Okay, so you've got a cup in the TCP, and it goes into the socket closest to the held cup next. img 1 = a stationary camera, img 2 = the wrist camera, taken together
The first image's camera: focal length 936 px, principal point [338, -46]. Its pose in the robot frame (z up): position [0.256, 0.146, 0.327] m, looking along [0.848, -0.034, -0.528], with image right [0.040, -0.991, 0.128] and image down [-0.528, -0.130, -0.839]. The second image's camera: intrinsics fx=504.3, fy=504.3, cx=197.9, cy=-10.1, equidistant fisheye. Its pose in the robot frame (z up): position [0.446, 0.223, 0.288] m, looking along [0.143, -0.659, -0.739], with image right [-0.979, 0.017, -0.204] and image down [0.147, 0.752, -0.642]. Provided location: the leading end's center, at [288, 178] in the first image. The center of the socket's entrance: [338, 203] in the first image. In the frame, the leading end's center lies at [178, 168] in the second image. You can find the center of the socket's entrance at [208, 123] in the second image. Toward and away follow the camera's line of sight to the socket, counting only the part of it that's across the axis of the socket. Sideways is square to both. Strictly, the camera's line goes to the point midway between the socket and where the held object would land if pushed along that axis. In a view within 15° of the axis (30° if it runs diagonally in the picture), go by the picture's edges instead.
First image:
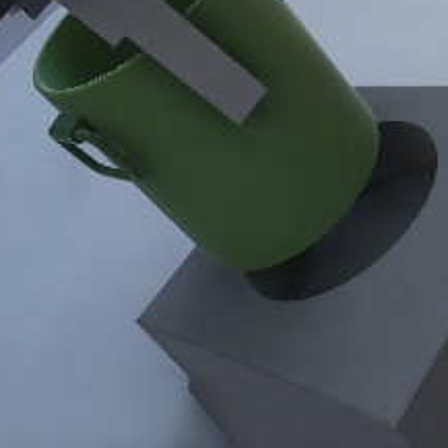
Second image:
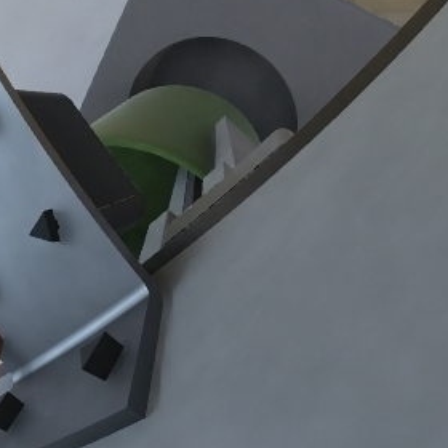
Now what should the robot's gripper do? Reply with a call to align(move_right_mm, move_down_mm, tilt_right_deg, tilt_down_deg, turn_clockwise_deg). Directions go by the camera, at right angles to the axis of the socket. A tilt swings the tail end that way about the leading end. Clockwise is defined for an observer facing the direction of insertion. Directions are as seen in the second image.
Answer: align(11.6, -19.6, -6, 2, 0)
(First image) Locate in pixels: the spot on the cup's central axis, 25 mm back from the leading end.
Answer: [248, 133]
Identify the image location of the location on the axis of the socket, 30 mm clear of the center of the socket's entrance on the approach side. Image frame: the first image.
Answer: [288, 142]
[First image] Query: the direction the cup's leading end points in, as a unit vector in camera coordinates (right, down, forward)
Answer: [0.53, 0.73, 0.43]
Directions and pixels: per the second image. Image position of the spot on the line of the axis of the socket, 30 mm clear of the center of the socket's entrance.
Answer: [191, 144]
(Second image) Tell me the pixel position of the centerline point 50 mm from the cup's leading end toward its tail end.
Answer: [153, 213]
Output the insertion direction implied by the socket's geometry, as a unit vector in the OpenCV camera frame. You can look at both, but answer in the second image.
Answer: [0.24, -0.02, 0.97]
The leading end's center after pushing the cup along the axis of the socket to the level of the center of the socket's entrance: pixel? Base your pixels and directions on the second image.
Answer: [183, 162]
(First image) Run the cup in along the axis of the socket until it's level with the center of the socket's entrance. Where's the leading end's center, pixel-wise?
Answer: [301, 194]
